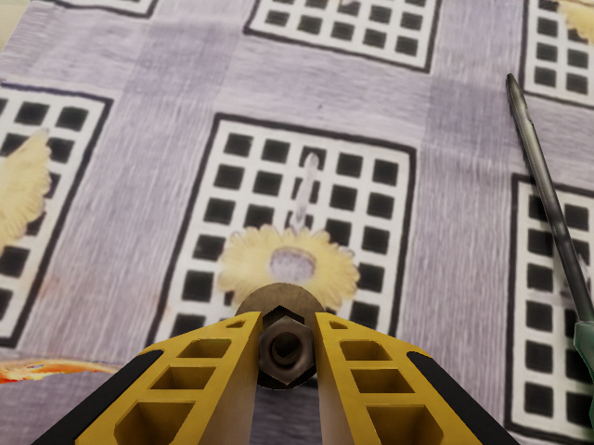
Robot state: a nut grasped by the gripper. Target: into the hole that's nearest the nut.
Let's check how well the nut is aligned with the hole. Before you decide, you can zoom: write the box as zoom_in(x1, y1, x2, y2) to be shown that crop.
zoom_in(200, 260, 350, 410)
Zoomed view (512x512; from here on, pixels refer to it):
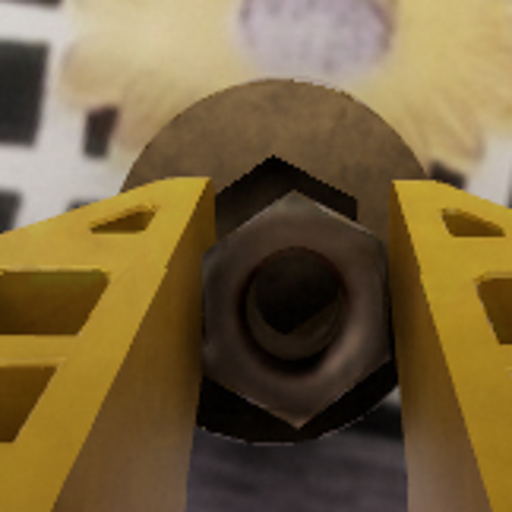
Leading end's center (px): [296, 289]
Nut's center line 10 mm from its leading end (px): [294, 303]
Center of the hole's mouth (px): [275, 255]

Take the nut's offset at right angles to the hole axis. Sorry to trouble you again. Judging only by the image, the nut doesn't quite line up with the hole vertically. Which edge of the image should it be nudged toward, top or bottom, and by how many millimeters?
Top, 3.0 mm

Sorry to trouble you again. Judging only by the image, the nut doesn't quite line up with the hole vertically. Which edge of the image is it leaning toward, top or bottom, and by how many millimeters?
Bottom, 3.0 mm

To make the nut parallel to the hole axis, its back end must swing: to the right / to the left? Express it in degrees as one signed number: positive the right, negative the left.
0
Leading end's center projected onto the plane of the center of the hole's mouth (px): [297, 283]
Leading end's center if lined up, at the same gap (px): [274, 260]

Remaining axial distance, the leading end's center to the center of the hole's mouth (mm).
Can't tell exactly when looking along the axis: roughly 0 to 8 mm. A side view would help.
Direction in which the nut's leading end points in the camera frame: [-0.02, 0.32, 0.95]

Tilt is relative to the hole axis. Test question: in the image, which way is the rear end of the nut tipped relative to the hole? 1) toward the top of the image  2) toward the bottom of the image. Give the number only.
1

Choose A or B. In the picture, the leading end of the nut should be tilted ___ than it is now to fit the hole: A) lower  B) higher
B
